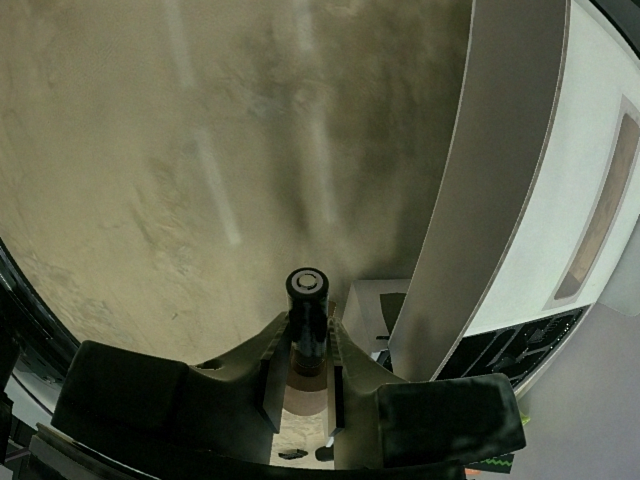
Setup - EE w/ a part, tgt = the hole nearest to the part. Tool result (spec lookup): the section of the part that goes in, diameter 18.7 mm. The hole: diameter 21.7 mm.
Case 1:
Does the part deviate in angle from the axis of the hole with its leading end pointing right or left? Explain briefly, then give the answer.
Leading end at (309, 355)
50 mm back along its center line: (308, 303)
If it were straight, that would be at (319, 296)
The difference has a component of 9.5 px left
At about 2.17 px/mm, that's 9.5 / 2.17 = 4.4 mm
Its back end leans asin(4.4 / 50) = 5° that way, so its leading end points right
So: Right
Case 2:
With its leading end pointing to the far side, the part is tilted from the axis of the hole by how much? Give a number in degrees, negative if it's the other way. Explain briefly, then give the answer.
If it were straight, the part would be seen about 34° from end-on
It's seen about 28° from end-on
Its back end leans 34 - 28 = 6° to the near side, so its leading end points to the far side
So: 6
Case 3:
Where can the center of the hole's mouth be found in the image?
(308, 362)
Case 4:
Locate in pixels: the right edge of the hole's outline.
(326, 364)
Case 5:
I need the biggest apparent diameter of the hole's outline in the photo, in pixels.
35 px
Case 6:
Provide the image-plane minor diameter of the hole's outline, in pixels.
29 px
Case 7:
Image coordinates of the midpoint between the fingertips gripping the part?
(308, 312)
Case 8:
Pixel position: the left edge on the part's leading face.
(294, 353)
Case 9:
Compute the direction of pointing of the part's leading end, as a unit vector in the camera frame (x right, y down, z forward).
[-0.02, 0.78, 0.63]
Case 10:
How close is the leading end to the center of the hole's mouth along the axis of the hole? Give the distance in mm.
8.7 mm
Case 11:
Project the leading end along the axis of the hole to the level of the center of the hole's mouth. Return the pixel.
(308, 362)
